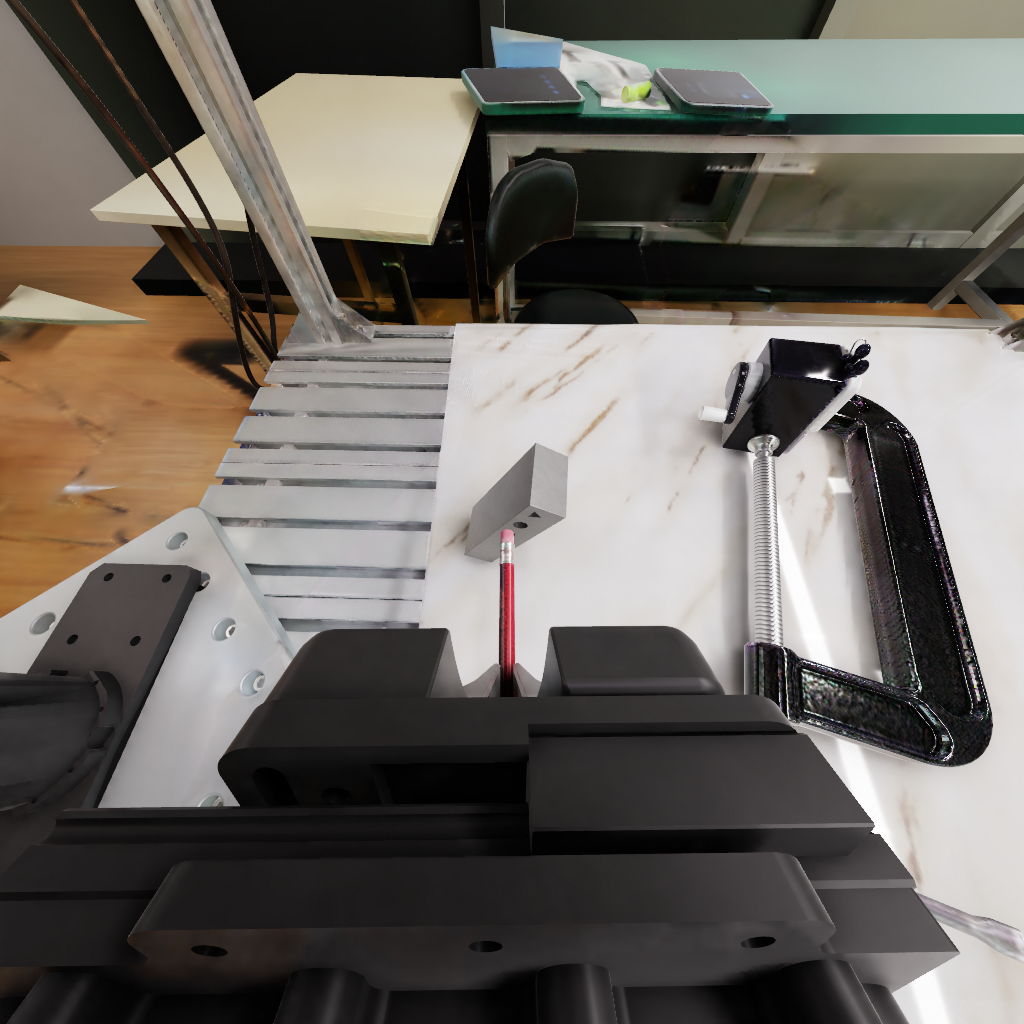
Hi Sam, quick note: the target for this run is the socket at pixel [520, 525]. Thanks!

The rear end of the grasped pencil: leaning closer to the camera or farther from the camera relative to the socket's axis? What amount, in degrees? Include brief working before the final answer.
If it were straight, the grasped pencil would be seen about 66° from end-on
It's seen about 63° from end-on
Its rear end leans 66 - 63 = 3° closer to the camera, so its leading end points farther from the camera
=> 3° closer
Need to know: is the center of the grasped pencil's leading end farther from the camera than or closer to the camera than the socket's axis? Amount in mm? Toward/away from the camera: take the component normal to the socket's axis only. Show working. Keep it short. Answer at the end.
Leading end at (507, 531), socket at (520, 525)
Gap along the axis ≈ 10.8 mm
Pushed straight in, it lands at (509, 514)
Its miss has a component of 9.8 px closer to the camera
Scale that way ≈ 0.78 px/mm
Offset = 9.8 / 0.78 = 12.6 mm
=> 12.6 mm closer
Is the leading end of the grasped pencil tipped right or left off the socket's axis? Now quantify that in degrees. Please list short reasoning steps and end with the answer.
Leading end at (507, 531)
50 mm back along its center line: (506, 627)
If it were straight, that would be at (495, 627)
The difference has a component of 11.5 px right
At about 2.12 px/mm, that's 11.5 / 2.12 = 5.4 mm
Its rear end leans asin(5.4 / 50) = 6° that way, so its leading end points left
=> 6° left
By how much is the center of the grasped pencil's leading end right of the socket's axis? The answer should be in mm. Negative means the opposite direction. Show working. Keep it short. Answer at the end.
Leading end at (507, 531), socket at (520, 525)
Gap along the axis ≈ 10.8 mm
Pushed straight in, it lands at (509, 514)
Its miss has a component of 12.2 px left
Scale that way ≈ 1.75 px/mm
Offset = 12.2 / 1.75 = 7.0 mm
=> -7.0
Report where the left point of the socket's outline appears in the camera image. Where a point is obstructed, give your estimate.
(512, 524)
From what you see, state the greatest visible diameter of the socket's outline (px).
15
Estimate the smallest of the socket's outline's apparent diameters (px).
6
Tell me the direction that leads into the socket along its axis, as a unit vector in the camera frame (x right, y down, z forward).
[0.11, -0.88, 0.46]
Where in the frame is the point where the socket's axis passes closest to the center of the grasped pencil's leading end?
(518, 542)
